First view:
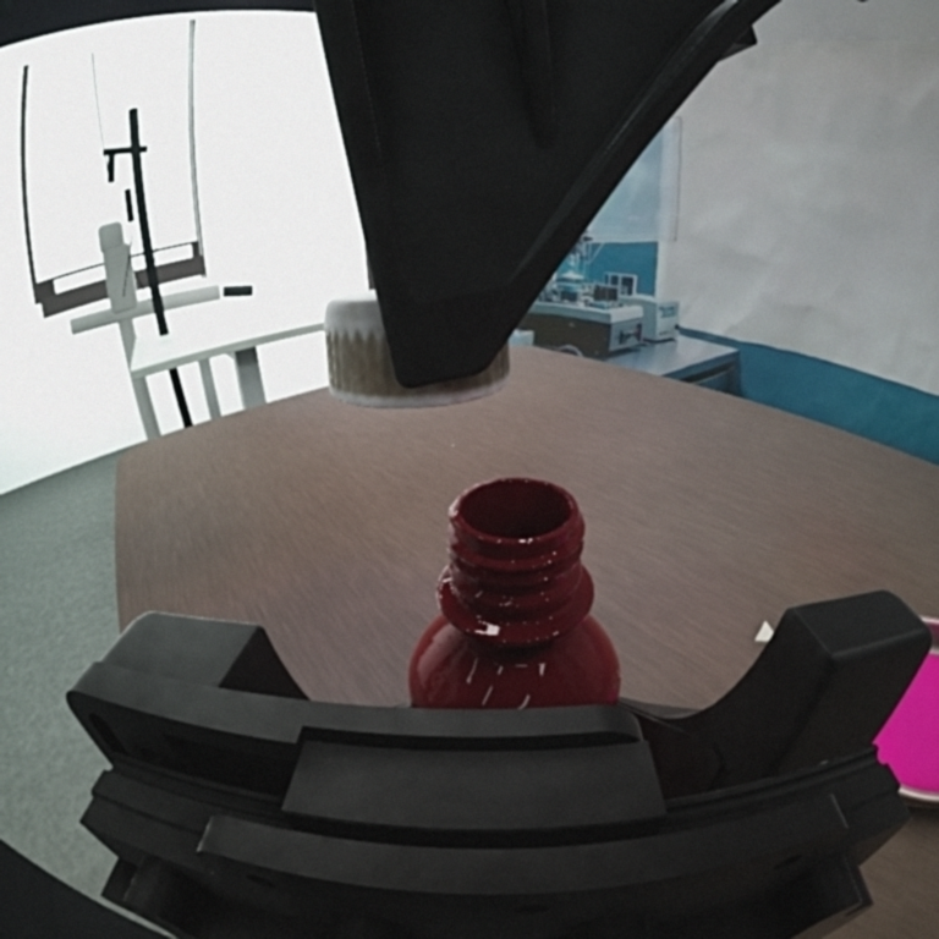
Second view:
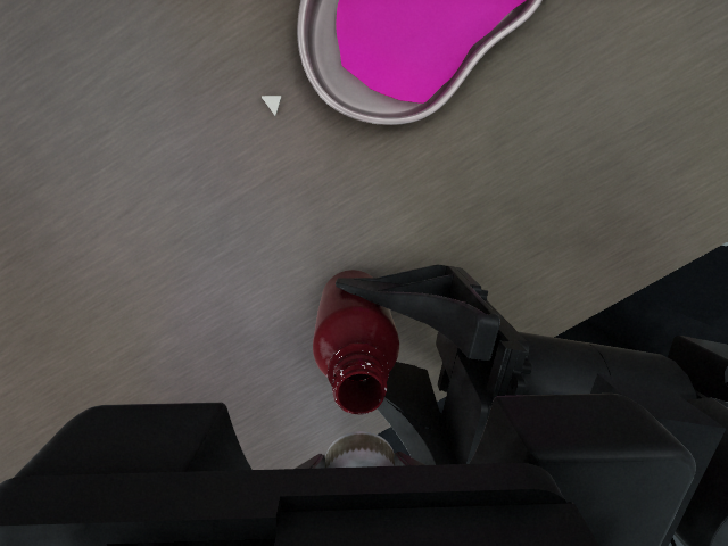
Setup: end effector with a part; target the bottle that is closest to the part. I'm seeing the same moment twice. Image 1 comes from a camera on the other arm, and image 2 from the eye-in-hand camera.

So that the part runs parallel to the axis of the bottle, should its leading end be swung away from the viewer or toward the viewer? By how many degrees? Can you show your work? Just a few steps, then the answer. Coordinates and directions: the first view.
If it were straight, the part would be seen about 74° from end-on
It's seen about 75° from end-on
Its tail end leans 75 - 74 = 1° away from the viewer, so its leading end points toward the viewer
Final answer: 1 deg away

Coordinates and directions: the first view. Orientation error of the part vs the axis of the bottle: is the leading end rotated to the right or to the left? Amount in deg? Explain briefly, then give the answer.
Leading end at [419, 381]
10 mm back along its center line: [416, 322]
If it were straight, that would be at [414, 322]
The difference has a component of 1.7 px to the right
At about 6.11 px/mm, that's 1.7 / 6.11 = 0.3 mm
Its tail end leans asin(0.3 / 10) = 2° that way, so its leading end points to the left
Final answer: 2 deg left
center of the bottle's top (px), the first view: [516, 505]
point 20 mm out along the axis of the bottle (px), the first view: [515, 406]
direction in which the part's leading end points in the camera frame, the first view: [0.02, 0.90, 0.43]
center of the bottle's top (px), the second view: [360, 393]
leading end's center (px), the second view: [359, 461]
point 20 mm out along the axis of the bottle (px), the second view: [362, 421]
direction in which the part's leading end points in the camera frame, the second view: [-0.04, -0.23, 0.97]
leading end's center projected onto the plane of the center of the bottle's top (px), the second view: [357, 421]
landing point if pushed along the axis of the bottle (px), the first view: [431, 510]
